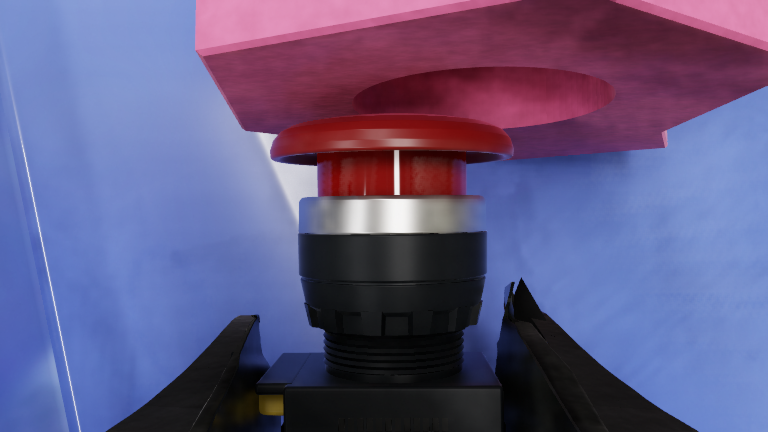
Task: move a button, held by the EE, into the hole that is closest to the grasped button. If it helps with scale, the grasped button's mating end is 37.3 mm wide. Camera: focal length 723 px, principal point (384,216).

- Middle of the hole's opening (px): (480,103)
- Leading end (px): (391,119)
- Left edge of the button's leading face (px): (291,121)
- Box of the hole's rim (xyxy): [351, 66, 615, 130]
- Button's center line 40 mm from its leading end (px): (394,376)
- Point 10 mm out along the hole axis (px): (481,167)
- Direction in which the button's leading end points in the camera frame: [-0.01, -1.00, -0.01]
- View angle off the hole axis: 76°
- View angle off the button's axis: 83°
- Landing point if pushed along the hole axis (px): (391,104)
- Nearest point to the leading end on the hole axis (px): (480,118)
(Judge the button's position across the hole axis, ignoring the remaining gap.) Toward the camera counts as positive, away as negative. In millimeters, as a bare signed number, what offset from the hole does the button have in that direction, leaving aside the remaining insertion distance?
1.1
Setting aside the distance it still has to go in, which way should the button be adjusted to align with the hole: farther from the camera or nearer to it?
Farther
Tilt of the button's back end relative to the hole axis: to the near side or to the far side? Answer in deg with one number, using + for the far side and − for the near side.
5
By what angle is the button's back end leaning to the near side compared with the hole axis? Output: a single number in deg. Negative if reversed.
-5
